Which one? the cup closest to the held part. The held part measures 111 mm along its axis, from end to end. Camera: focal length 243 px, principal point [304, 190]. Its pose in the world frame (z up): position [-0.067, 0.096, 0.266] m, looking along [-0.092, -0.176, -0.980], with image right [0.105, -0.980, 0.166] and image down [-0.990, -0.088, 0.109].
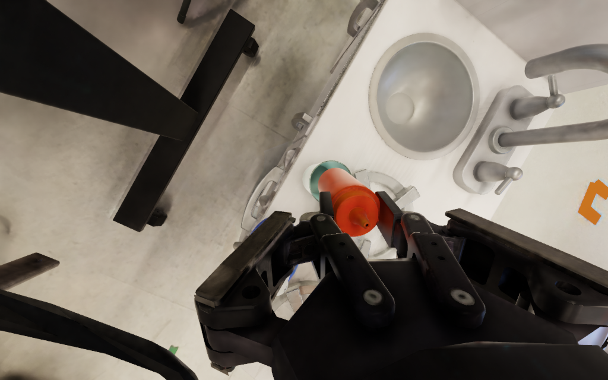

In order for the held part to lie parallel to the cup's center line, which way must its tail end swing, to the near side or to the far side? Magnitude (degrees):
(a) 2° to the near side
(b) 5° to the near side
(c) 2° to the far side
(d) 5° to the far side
d

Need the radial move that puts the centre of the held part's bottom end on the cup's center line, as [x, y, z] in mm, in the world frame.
[0.5, 0.3, 0.0]

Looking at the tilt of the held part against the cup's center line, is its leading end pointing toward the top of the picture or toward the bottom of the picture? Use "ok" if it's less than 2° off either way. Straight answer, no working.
Up

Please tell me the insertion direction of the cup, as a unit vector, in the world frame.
[0.00, 0.00, -1.00]
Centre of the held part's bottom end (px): [334, 184]
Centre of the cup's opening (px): [331, 183]
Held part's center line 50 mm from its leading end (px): [344, 198]
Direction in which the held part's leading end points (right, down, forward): [-0.03, -0.23, 0.97]
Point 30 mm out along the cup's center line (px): [340, 185]

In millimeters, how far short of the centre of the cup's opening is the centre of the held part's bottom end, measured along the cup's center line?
Unclear at this size: about 0 to 17 mm. A closer look would settle it.
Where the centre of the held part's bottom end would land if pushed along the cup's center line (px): [331, 183]
